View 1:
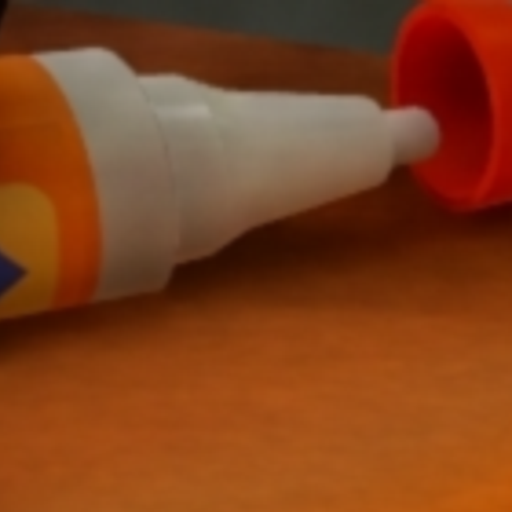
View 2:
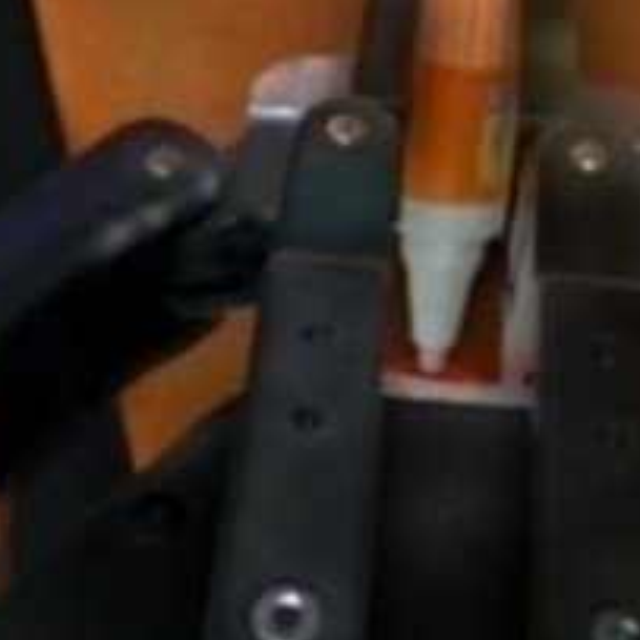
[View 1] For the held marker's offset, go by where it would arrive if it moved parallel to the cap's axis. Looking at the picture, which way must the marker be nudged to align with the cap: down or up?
Up
